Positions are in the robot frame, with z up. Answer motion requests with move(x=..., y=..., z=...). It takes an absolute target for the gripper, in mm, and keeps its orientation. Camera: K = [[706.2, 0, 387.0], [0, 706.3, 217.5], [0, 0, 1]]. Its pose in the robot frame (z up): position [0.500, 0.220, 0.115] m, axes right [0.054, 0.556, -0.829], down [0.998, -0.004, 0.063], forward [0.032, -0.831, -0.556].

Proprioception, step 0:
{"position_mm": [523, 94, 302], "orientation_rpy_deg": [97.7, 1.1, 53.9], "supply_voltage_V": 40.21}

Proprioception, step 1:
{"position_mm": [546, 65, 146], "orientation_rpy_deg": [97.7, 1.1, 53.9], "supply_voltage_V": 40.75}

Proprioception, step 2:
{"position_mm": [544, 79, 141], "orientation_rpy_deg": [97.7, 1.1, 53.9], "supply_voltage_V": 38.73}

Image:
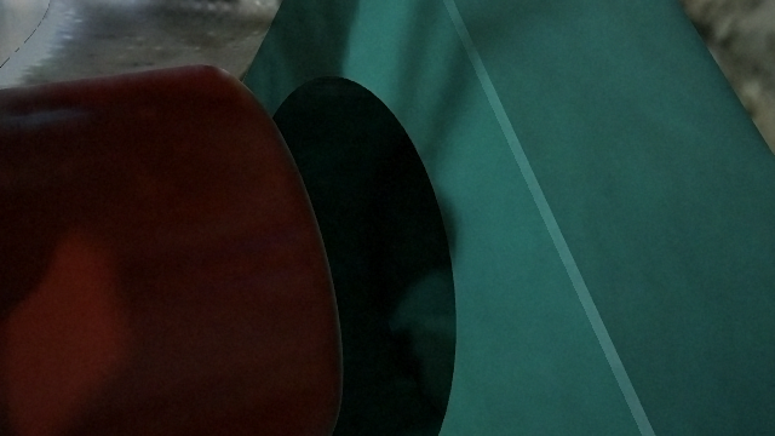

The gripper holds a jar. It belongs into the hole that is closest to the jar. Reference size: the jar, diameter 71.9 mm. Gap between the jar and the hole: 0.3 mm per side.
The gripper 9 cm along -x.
move(x=454, y=79, z=141)

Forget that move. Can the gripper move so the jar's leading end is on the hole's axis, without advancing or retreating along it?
move(x=548, y=88, z=141)
